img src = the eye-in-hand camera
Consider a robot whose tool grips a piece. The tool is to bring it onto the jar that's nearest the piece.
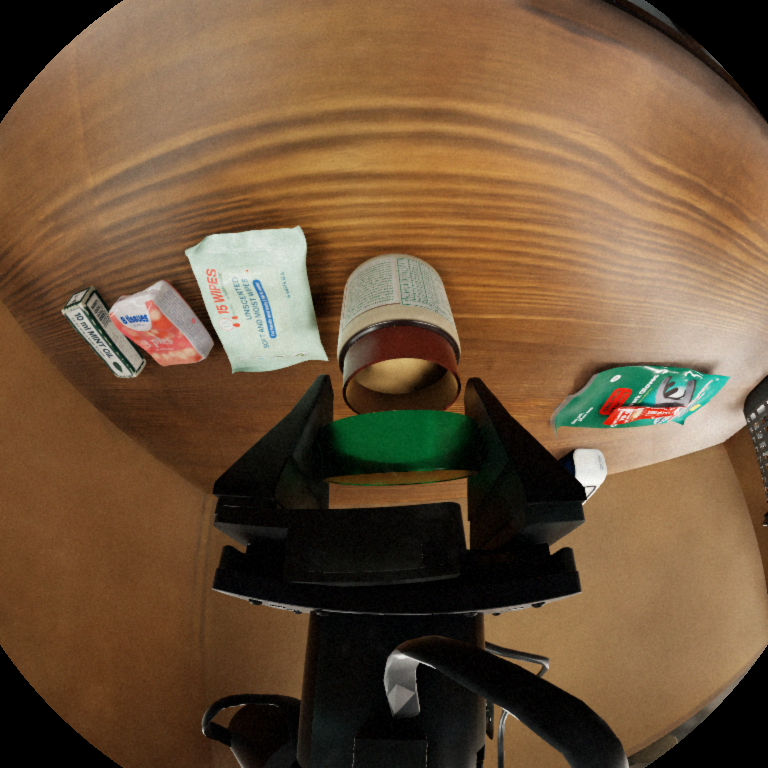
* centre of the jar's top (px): (402, 394)
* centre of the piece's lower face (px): (399, 432)
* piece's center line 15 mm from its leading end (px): (401, 467)
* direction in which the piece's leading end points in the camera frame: [-0.03, -0.93, 0.38]
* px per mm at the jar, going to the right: 2.0
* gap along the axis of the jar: 25 mm
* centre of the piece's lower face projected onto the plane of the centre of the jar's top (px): (396, 385)
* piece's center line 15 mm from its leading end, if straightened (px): (401, 465)
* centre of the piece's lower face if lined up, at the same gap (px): (405, 440)

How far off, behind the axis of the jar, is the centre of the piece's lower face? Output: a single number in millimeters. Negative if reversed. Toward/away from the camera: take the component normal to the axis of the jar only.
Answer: -9

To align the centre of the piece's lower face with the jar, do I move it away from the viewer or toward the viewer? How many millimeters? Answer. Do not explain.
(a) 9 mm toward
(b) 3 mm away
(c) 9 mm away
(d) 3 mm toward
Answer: c

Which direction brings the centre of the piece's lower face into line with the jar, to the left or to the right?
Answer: right

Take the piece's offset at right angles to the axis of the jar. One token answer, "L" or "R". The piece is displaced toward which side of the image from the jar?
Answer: L

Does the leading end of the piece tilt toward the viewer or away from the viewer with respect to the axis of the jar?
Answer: toward

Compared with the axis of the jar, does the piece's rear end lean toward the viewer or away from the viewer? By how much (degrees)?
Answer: away, 14°

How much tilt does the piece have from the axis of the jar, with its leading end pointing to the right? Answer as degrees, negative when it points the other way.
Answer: 1
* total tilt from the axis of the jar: 14°
